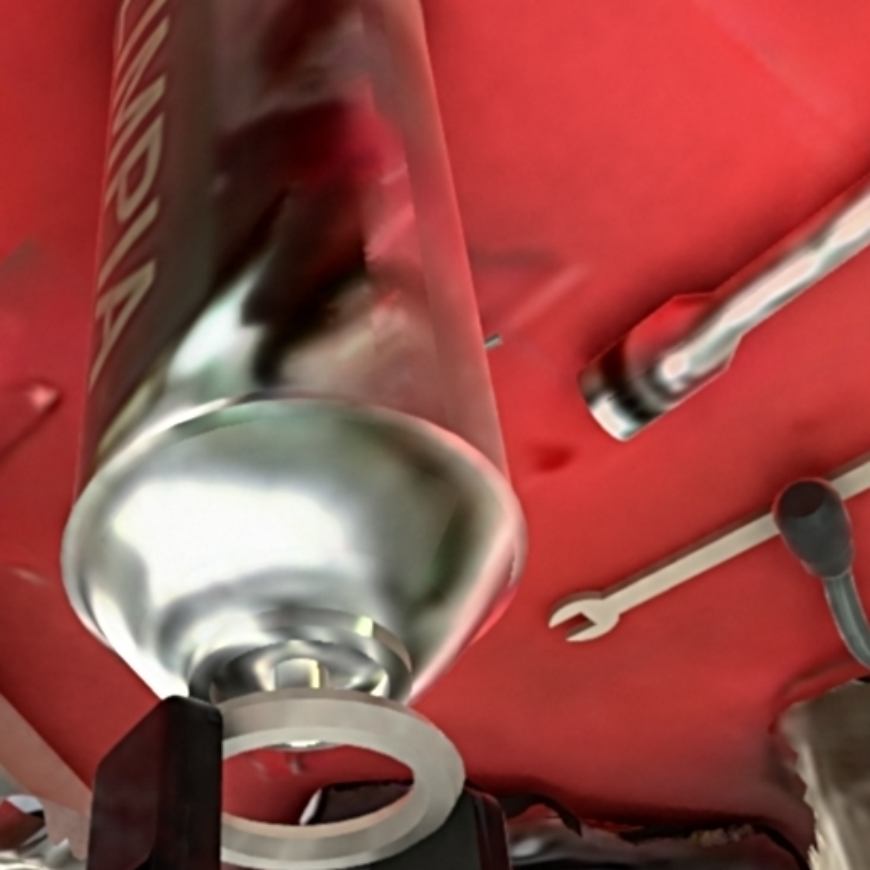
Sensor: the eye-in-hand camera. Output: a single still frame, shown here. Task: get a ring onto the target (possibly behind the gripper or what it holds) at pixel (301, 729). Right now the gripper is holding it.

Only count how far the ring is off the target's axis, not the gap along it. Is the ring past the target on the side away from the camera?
Yes
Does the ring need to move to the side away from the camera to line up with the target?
No
